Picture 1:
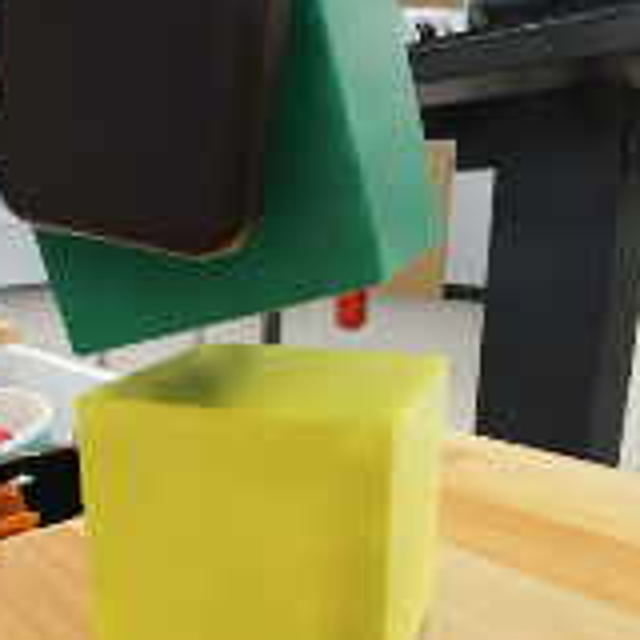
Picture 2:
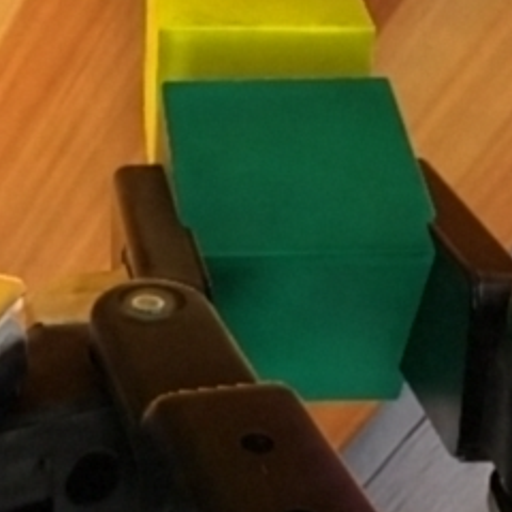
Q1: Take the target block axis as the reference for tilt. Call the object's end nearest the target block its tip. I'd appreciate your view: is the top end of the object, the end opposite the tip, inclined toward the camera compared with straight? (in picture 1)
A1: No

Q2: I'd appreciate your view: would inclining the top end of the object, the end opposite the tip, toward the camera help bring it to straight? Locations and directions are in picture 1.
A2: Yes

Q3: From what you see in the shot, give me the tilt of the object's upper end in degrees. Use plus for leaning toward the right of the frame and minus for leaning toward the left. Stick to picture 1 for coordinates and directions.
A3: -15°

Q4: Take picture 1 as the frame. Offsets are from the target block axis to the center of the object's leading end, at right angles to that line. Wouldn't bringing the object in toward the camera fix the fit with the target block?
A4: Yes

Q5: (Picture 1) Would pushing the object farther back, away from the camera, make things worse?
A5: Yes

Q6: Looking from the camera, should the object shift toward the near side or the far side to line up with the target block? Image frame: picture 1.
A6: Near side
